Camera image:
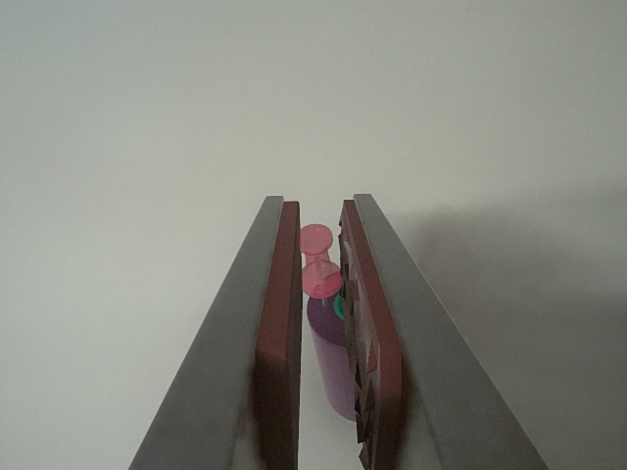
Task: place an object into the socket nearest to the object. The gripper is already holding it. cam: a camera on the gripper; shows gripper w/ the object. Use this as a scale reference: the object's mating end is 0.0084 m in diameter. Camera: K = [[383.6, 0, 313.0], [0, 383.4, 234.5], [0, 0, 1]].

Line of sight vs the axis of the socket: 39°
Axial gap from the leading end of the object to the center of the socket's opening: 2.5 mm
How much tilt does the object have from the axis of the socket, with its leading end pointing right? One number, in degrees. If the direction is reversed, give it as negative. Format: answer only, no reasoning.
0
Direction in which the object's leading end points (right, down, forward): [0.12, 0.71, 0.69]
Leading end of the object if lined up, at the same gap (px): (357, 296)
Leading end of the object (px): (326, 310)
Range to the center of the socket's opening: 9.2 cm
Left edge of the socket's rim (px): (337, 306)
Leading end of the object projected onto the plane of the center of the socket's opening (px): (327, 317)
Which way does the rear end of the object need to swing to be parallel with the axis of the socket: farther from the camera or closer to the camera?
Farther
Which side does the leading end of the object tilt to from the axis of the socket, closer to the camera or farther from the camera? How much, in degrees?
4° farther
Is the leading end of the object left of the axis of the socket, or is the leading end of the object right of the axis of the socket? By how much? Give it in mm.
7.4 mm left
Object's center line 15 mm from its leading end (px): (318, 267)
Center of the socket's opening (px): (358, 303)
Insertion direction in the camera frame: [0.13, 0.76, 0.64]
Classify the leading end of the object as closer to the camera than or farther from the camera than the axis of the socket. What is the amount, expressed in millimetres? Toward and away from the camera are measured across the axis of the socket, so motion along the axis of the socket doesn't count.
2.9 mm closer
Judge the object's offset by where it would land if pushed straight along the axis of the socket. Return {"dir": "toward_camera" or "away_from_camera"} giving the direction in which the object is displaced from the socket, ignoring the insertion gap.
{"dir": "toward_camera"}
